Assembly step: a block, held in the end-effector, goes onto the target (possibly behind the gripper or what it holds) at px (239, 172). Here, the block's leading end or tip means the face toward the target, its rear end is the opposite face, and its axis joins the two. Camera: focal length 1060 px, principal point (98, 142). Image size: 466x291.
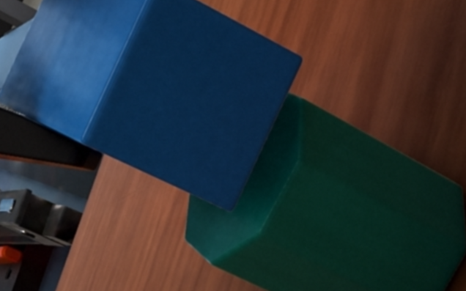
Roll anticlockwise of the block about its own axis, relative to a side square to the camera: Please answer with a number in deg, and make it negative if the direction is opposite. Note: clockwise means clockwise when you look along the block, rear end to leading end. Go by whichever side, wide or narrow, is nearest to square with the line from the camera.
4
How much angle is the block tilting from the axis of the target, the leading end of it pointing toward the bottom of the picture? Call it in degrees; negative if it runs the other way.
-1
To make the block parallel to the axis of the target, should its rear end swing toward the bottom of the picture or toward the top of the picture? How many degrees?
Up, 1 degree
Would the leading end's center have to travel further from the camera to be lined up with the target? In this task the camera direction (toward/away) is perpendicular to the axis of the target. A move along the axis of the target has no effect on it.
No
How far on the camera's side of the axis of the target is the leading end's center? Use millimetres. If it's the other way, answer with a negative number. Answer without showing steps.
-4.0
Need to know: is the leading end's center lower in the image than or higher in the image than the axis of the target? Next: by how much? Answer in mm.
Higher, 6.1 mm
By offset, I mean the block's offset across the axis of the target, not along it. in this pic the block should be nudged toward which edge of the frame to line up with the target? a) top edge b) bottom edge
b
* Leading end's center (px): (197, 114)
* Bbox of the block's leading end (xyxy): [114, 38, 306, 214]
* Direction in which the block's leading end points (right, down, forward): [0.85, 0.40, 0.35]
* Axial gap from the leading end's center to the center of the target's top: 11.5 mm
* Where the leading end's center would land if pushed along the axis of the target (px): (245, 139)
